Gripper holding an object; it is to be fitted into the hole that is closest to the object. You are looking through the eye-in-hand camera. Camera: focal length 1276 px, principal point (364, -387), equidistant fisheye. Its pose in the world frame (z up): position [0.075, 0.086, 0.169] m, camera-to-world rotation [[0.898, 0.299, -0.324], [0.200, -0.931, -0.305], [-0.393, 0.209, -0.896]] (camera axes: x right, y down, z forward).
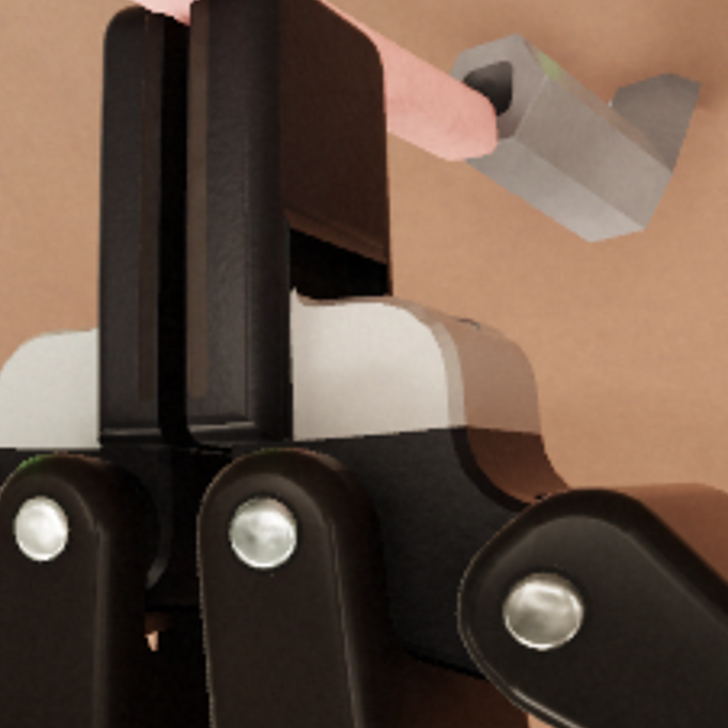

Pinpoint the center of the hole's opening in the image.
(486, 92)
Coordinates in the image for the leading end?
(474, 132)
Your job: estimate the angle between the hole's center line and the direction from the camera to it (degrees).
45.3°
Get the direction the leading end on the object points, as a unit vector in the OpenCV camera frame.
[0.45, 0.54, 0.71]
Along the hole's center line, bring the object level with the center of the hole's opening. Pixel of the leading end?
(480, 137)
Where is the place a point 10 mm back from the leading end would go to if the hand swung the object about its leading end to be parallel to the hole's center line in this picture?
(425, 98)
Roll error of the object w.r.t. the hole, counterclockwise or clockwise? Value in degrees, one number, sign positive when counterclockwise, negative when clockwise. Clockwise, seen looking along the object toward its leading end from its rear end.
0.7
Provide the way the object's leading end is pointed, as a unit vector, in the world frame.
[0.33, -0.63, -0.70]
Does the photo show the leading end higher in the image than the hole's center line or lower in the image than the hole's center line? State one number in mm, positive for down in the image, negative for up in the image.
5.0
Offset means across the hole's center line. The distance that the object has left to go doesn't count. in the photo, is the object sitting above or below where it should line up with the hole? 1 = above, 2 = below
2
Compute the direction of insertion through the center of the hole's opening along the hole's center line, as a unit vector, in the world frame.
[0.61, -0.61, -0.50]
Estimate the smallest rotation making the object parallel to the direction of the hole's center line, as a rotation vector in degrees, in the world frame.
[-7, -15, 10]
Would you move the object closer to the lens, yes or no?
No
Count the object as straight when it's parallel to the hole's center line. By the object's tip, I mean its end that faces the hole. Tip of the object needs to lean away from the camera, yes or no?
No
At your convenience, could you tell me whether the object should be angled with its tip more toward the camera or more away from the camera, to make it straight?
Toward
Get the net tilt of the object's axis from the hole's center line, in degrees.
19.6°
